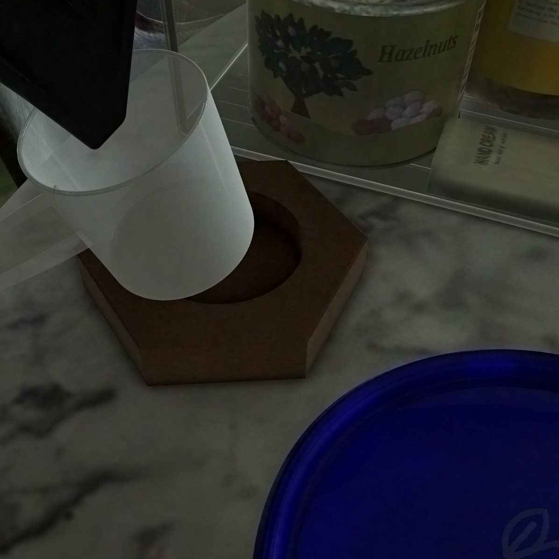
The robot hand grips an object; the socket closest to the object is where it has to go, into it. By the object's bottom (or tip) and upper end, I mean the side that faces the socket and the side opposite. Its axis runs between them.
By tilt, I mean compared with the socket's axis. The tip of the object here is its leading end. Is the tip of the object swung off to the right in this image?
Yes.

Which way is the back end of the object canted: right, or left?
It's canted left.

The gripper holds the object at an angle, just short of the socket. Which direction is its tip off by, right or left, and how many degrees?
Right, 14 degrees

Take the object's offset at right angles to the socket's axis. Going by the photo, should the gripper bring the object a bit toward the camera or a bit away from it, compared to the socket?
A bit away from the camera, 5 mm.

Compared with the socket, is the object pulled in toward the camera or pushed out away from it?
Pulled in

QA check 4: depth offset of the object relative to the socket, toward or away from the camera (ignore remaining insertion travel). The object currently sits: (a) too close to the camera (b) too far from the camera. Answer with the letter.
a

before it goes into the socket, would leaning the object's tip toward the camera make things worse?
no

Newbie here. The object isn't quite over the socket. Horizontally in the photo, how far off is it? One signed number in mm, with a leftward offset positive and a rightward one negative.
+12 mm

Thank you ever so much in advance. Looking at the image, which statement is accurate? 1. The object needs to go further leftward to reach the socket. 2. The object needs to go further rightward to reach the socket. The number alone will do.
2

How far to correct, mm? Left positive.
-12 mm
